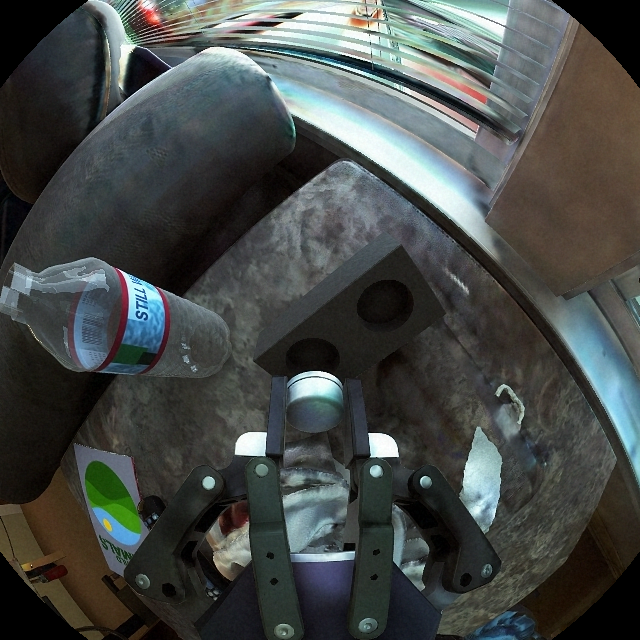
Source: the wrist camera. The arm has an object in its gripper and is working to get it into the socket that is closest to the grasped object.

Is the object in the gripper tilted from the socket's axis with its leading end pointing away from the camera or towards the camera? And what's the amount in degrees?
0°

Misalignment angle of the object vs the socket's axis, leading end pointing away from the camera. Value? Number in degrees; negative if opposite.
0

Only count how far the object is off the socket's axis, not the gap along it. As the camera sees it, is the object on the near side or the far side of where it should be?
the far side

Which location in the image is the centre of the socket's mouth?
(312, 360)

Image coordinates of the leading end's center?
(314, 392)

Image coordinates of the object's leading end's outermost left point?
(284, 393)

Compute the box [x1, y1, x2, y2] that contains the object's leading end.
[284, 370, 343, 411]

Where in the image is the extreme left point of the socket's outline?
(285, 361)

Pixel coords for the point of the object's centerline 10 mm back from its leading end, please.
(314, 408)

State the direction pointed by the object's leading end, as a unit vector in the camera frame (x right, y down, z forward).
[-0.06, -0.51, 0.86]

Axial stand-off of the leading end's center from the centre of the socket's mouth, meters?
0.0213 m

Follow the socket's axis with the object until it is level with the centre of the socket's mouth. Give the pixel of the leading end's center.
(312, 364)

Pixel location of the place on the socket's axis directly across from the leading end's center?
(314, 388)
